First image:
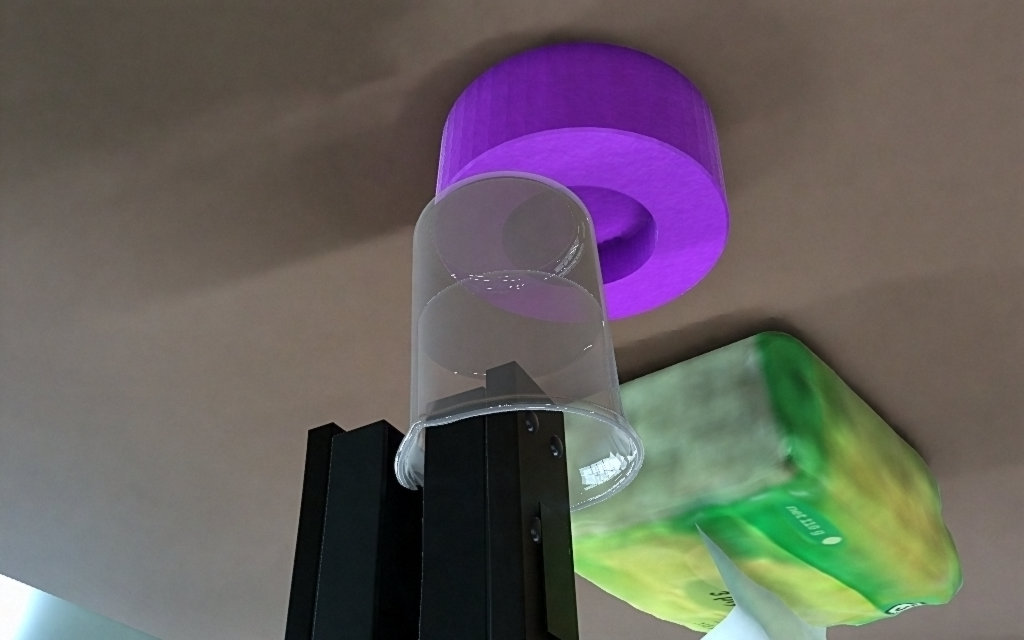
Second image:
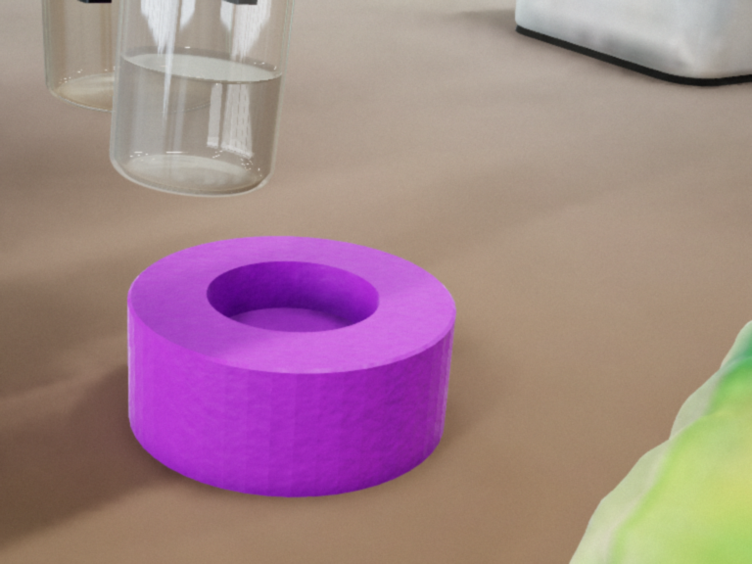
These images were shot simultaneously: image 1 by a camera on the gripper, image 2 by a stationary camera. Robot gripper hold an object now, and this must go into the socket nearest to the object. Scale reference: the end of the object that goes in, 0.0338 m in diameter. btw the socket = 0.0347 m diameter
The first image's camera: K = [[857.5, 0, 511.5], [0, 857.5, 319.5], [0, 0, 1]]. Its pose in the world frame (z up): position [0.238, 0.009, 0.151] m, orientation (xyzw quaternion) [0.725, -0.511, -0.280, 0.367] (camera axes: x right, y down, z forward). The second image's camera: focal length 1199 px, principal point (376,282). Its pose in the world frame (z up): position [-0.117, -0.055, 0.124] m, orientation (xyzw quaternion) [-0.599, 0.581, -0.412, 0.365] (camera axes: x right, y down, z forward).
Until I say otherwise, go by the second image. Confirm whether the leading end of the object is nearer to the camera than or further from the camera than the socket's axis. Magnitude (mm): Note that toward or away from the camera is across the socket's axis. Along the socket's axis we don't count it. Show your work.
The second image: leading end at (191,177), socket at (293,294)
The first image: leading end at (503,228), socket at (579,240)
Let g be the gap along the axis, d the offset away from the second image's camera, and s the offset to the right in the second image
s ≈ -21.4 mm
In the second image it looks 23.2 mm out along the axis: 0.91 g + 0.41 d + 0.02 s = 23.2
In the first image it looks -2.7 mm out along the axis: 0.76 g - 0.61 d + 0.21 s = -2.7
Solving: g = 17.5 mm, d = 18.8 mm
So: 18.8 mm further

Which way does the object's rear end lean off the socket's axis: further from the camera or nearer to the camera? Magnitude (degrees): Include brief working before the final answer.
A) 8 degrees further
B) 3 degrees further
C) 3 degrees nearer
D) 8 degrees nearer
Leading end at (191,177)
30 mm back along its center line: (205,32)
If it were straight, that would be at (192,33)
The difference has a component of 1.7 px further from the camera
At about 1.08 px/mm, that's 1.7 / 1.08 = 1.6 mm
Its rear end leans asin(1.6 / 30) = 3° that way, so its leading end points nearer to the camera
So: B

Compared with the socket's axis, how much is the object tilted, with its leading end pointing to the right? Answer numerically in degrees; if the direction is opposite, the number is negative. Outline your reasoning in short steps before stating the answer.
Leading end at (191,177)
30 mm back along its center line: (205,32)
If it were straight, that would be at (192,33)
The difference has a component of 12.0 px to the right
At about 5.1 px/mm, that's 12.0 / 5.1 = 2.4 mm
Its rear end leans asin(2.4 / 30) = 5° that way, so its leading end points to the left
So: -5
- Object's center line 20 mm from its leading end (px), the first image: (509,312)
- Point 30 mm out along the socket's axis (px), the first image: (581,353)
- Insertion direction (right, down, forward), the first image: [0.03, -0.82, 0.57]
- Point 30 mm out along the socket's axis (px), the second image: (300,151)
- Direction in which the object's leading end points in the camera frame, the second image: [-0.14, 0.93, 0.34]
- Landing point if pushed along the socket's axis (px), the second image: (190,255)
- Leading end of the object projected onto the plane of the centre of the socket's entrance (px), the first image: (506,162)

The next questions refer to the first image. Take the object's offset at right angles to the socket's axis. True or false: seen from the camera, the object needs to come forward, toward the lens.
False

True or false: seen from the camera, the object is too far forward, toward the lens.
True

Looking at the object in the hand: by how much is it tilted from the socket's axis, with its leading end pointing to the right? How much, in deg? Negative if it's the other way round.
-5

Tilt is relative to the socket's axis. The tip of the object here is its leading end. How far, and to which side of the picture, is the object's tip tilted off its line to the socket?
5° to the left
